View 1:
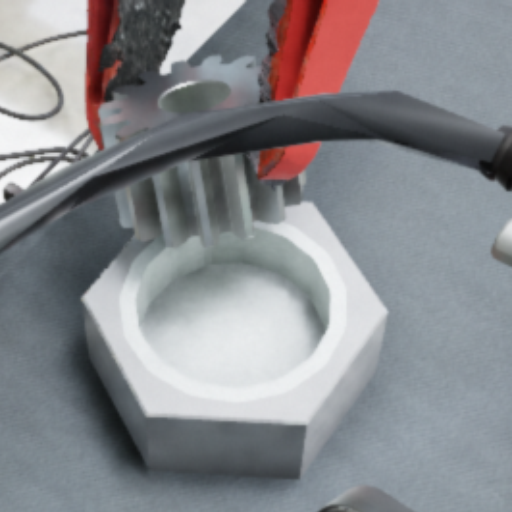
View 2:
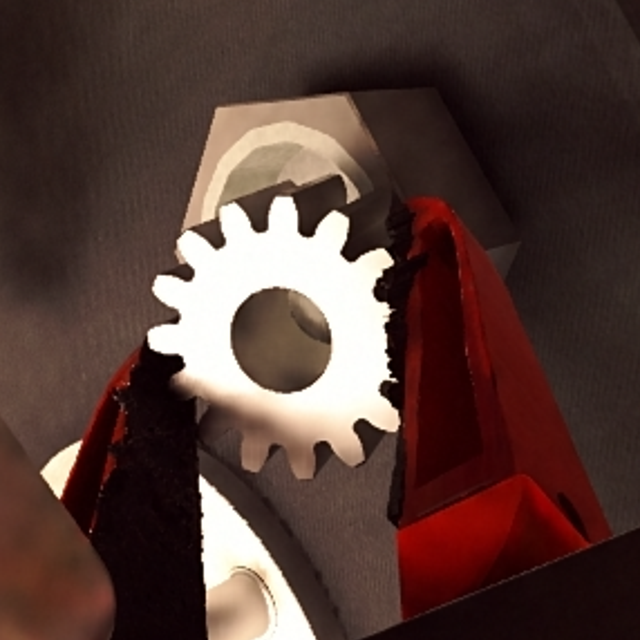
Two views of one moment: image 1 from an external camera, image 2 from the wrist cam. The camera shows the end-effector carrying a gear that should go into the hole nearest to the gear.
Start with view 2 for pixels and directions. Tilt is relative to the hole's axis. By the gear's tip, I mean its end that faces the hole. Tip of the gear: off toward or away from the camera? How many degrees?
Away, 24°

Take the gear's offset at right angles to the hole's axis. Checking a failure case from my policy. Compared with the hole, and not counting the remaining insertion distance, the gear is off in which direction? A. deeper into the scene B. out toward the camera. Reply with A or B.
B

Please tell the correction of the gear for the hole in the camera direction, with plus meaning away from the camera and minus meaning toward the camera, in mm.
+18.7 mm

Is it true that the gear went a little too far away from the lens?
No

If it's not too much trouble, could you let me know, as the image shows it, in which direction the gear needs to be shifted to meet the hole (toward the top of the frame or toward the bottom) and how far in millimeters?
Toward the top of the frame, 9.0 mm

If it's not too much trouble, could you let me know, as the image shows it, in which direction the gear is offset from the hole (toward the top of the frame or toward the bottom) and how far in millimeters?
Toward the bottom of the frame, 9.0 mm

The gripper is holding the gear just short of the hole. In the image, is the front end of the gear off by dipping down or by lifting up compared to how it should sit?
up
